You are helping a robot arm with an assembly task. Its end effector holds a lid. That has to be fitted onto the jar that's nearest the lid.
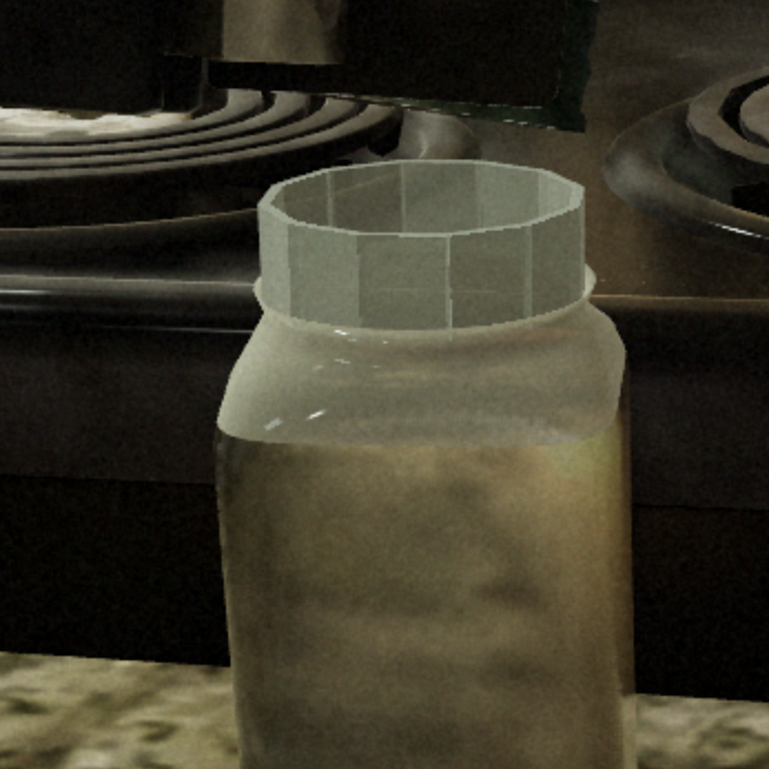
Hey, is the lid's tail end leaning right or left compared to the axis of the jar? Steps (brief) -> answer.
Lower end at [395, 107]
10 mm back along its center line: [407, 22]
If it were straight, that would be at [392, 22]
The difference has a component of 14.3 px right
At about 8.59 px/mm, that's 14.3 / 8.59 = 1.7 mm
Its tail end leans asin(1.7 / 10) = 10° that way, so its lower end points left
So: Right

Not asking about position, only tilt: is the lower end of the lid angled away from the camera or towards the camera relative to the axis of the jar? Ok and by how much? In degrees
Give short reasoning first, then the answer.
If it were straight, the lid would be seen about 79° from end-on
It's seen about 90° from end-on
Its tail end leans 90 - 79 = 11° away from the camera, so its lower end points towards the camera
So: 11° towards

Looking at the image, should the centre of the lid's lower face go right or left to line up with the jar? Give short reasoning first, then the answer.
Lower end at [395, 107], jar at [423, 195]
Gap along the axis ≈ 10.8 mm
Pushed straight on, it lands at [398, 196]
Its miss has a component of 25.1 px left
Scale that way ≈ 8.41 px/mm
Offset = 25.1 / 8.41 = 3.0 mm
So: Right

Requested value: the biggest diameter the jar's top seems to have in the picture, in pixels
324

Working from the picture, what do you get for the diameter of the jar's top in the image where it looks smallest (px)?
77

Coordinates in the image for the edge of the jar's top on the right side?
[585, 191]

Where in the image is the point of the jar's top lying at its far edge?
[421, 159]

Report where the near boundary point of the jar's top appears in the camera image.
[425, 236]

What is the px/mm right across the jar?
8.4

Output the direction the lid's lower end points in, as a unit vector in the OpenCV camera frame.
[-0.15, 0.98, 0.11]

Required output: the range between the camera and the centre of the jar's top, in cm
28.5 cm
